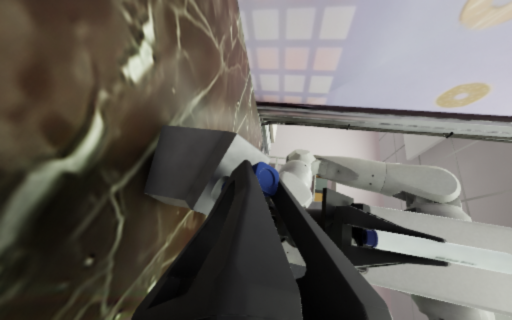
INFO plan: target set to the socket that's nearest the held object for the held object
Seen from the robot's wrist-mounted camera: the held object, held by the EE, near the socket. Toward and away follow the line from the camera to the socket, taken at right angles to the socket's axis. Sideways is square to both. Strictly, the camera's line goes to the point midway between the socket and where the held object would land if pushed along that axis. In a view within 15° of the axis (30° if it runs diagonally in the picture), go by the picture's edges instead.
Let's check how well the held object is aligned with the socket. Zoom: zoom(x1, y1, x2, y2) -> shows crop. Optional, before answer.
zoom(190, 130, 320, 260)
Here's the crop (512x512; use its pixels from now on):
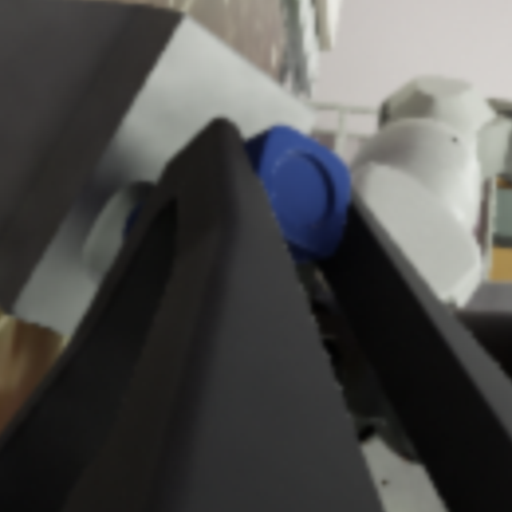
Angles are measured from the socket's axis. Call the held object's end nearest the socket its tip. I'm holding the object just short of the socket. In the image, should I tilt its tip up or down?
Up
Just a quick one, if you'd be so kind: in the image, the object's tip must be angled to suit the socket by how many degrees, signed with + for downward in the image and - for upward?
-25°
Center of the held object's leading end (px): x=163, y=240
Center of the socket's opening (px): x=143, y=242
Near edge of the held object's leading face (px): x=125, y=218
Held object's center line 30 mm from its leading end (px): x=264, y=204
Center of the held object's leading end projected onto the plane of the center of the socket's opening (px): x=145, y=227
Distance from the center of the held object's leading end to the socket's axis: 3 mm
